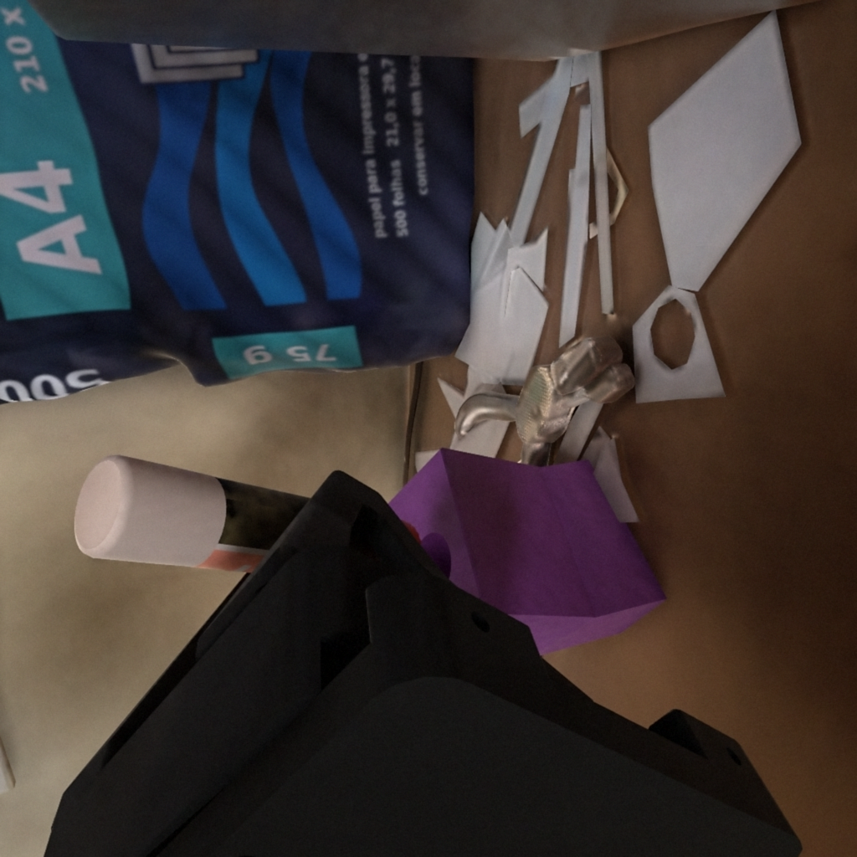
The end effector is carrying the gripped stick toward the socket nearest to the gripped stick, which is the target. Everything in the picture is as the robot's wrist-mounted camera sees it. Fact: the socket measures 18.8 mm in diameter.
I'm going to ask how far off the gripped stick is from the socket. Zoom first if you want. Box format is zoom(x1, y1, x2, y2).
zoom(100, 380, 540, 820)
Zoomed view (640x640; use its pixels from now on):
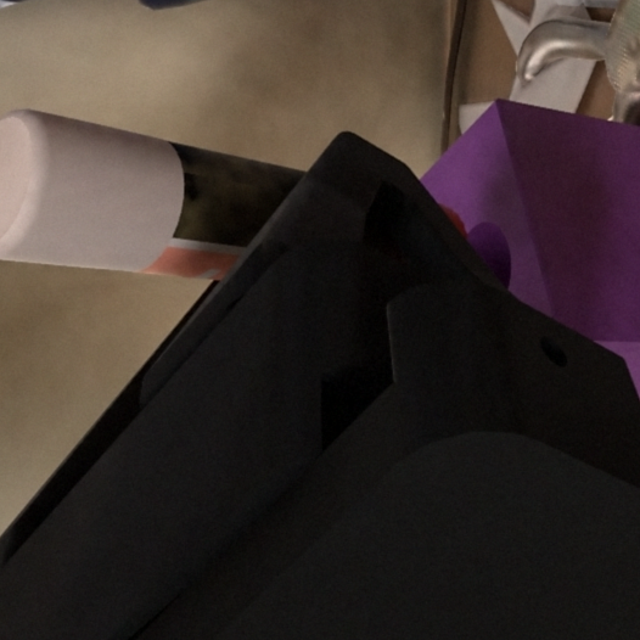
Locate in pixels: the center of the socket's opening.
[482, 270]
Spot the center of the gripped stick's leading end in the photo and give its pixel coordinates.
[435, 249]
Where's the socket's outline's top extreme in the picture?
[486, 221]
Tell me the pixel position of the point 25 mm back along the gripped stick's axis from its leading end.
[337, 234]
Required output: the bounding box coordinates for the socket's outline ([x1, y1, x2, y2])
[456, 222, 511, 319]
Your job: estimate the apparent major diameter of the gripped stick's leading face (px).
93
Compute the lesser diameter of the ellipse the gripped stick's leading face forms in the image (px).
69
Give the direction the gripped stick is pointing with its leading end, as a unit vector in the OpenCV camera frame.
[0.61, 0.24, 0.76]
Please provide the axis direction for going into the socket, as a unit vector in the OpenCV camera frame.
[0.82, 0.18, 0.54]
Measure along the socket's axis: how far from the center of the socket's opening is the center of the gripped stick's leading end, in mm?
14 mm
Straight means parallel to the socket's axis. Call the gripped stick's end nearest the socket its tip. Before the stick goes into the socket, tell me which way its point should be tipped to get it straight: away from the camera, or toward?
Toward
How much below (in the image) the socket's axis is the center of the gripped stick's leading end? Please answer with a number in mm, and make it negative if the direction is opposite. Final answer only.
-3
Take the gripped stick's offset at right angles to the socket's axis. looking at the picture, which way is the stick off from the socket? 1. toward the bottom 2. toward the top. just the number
2
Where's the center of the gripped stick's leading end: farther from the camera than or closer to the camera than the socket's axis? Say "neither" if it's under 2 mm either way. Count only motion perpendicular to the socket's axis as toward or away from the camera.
Closer
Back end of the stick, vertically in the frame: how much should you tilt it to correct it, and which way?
2°, down
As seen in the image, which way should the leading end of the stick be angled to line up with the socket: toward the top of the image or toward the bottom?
top
